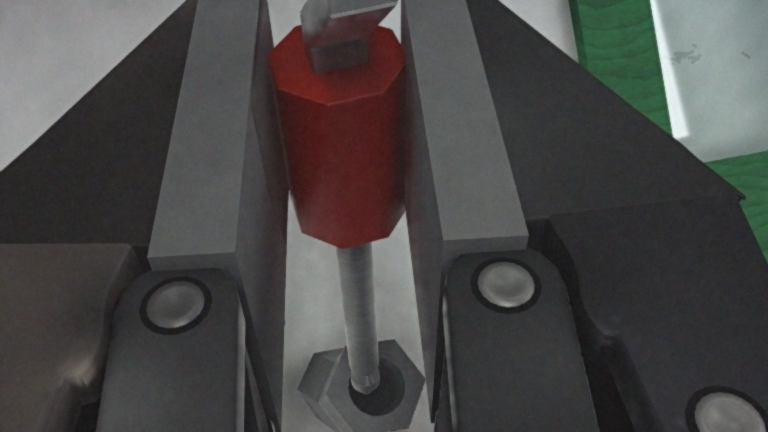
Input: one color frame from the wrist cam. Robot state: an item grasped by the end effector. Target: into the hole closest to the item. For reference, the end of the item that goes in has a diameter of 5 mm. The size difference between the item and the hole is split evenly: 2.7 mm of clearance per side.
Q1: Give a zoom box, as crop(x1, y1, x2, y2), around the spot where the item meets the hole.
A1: crop(290, 262, 460, 432)
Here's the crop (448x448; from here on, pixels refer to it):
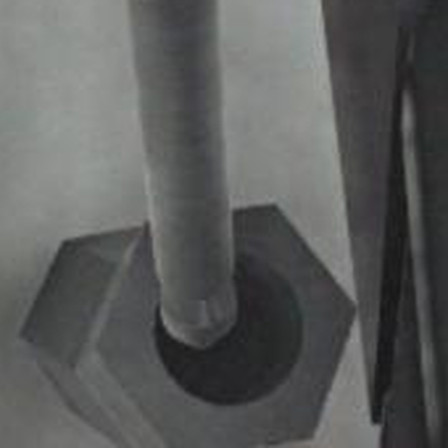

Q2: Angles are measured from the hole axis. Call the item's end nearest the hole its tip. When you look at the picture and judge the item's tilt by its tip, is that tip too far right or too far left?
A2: The tip is too far right.

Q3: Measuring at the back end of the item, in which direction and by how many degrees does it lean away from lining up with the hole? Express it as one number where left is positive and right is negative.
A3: +9°

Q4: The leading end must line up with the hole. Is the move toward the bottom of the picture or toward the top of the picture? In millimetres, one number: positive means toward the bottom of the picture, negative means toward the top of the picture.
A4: -0.6

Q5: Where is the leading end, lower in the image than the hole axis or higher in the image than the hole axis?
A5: Lower

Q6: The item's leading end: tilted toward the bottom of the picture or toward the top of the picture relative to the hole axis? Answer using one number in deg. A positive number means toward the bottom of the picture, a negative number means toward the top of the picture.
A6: +23

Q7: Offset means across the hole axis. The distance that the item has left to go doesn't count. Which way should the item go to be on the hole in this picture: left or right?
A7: right

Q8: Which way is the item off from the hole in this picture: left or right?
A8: left
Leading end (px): [201, 334]
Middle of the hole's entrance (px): [229, 328]
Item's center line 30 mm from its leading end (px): [179, 83]
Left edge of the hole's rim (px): [153, 327]
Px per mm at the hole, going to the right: 14.3
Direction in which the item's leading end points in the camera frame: [0.02, 0.65, 0.76]
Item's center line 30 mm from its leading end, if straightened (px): [265, 292]
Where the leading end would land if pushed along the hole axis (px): [198, 337]
